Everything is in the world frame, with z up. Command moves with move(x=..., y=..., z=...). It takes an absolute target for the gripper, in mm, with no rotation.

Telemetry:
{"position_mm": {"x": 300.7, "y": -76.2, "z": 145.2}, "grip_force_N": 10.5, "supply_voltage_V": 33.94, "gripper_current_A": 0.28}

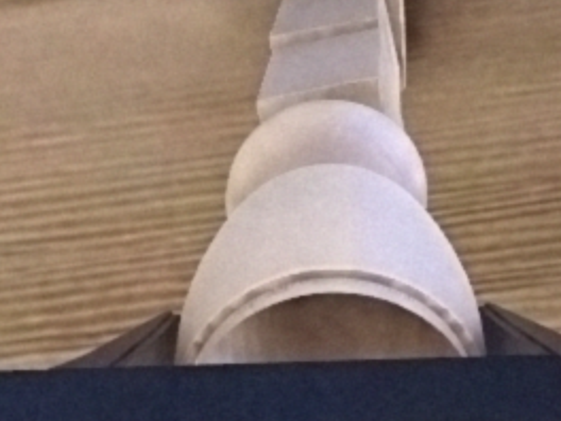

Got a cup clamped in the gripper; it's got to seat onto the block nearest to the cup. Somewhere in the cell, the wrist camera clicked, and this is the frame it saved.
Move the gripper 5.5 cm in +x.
move(x=355.7, y=-76.2, z=145.2)

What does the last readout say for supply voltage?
33.94 V

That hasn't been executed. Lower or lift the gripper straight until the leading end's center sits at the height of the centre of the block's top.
move(x=300.7, y=-76.2, z=124.5)
